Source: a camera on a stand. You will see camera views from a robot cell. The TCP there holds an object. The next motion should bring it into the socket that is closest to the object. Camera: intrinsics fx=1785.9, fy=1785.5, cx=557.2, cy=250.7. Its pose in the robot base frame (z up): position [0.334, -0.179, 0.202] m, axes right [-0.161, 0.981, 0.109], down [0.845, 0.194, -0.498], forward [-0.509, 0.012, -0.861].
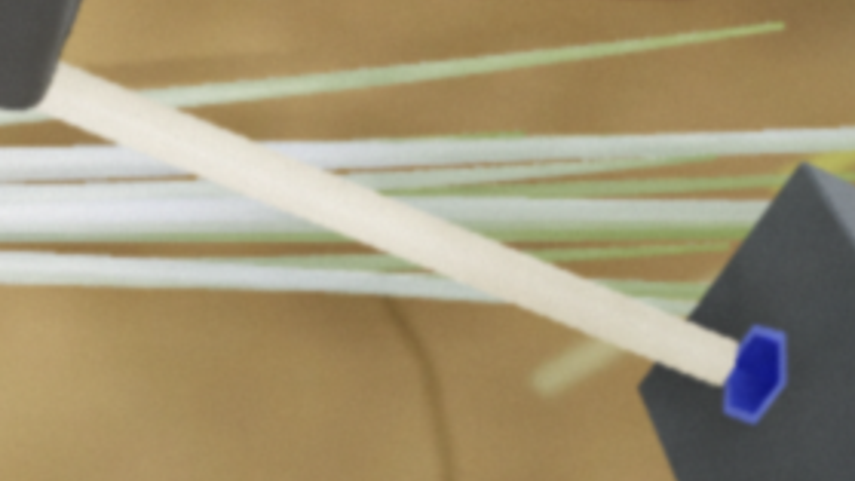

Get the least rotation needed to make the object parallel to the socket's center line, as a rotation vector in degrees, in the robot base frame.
[-8, 2, 5]

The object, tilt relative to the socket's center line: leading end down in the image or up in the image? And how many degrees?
0 degrees

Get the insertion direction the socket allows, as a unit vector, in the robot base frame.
[-0.07, 0.88, -0.46]

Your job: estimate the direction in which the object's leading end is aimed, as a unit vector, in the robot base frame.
[0.02, 0.94, -0.34]

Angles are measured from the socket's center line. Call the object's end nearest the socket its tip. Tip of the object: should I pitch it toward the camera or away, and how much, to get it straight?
Away, 9°

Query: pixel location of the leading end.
(724,362)

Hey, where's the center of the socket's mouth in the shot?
(754,373)

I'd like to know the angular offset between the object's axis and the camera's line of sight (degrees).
66

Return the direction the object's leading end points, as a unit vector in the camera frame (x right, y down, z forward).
[0.88, 0.37, 0.30]

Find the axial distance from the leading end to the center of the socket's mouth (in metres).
0.0035

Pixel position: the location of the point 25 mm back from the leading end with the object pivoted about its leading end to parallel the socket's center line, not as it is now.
(490,269)

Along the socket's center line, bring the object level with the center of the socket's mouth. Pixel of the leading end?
(754,374)
